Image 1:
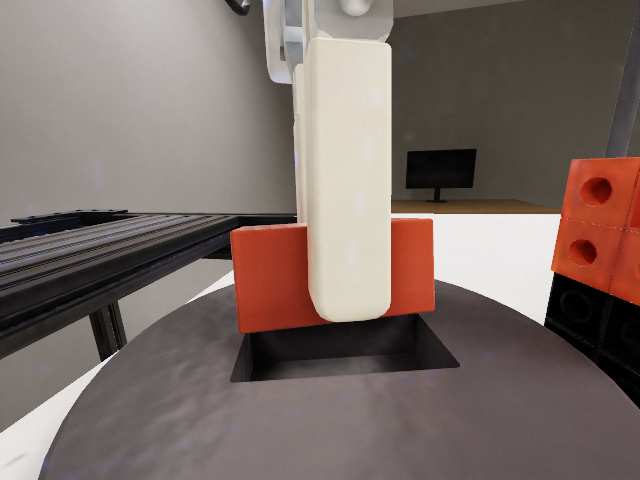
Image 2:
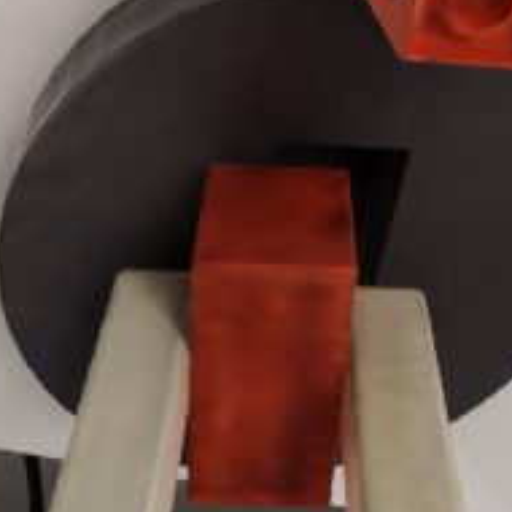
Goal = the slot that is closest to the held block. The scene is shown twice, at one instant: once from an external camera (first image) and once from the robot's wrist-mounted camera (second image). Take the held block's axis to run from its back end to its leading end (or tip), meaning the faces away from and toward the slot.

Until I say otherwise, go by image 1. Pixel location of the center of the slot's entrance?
x=340, y=340
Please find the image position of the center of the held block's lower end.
x=332, y=307
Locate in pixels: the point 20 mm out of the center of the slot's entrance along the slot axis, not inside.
x=339, y=281
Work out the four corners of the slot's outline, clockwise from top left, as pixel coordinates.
x=249, y=321, x=417, y=311, x=462, y=367, x=227, y=383
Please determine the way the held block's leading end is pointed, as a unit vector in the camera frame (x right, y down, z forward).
[0.05, 0.99, 0.10]
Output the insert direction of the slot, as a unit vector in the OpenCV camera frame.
[0.03, 0.97, 0.25]
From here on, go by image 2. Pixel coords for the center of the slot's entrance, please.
x=318, y=261
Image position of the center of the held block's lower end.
x=270, y=282
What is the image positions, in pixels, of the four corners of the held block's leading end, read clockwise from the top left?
x=208, y=160, x=348, y=168, x=325, y=387, x=202, y=382
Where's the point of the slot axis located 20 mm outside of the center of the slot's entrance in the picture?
x=336, y=330
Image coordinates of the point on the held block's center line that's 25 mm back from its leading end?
x=266, y=377
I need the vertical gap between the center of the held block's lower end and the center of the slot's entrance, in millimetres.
6 mm
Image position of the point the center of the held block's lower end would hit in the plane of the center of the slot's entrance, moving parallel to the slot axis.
x=267, y=263
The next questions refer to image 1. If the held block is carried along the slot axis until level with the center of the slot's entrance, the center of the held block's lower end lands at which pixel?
x=332, y=321
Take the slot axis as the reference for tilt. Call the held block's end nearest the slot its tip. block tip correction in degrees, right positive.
-2
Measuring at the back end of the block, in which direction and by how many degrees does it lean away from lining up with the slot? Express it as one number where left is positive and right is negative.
+2°
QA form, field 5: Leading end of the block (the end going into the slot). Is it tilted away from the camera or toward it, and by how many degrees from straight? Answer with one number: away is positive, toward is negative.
-9°
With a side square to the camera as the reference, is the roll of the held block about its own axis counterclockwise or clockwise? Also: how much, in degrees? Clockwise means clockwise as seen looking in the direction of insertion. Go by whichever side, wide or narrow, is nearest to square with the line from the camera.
Counterclockwise, 11°
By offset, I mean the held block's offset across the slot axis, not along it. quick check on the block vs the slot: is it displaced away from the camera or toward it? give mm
away from the camera, 11 mm
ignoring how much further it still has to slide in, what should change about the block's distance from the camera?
make it closer
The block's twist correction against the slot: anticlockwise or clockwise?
The twist correction is clockwise.
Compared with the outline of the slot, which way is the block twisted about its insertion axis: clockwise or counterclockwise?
It's twisted counterclockwise.
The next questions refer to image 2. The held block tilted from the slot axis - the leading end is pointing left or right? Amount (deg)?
Right, 9°
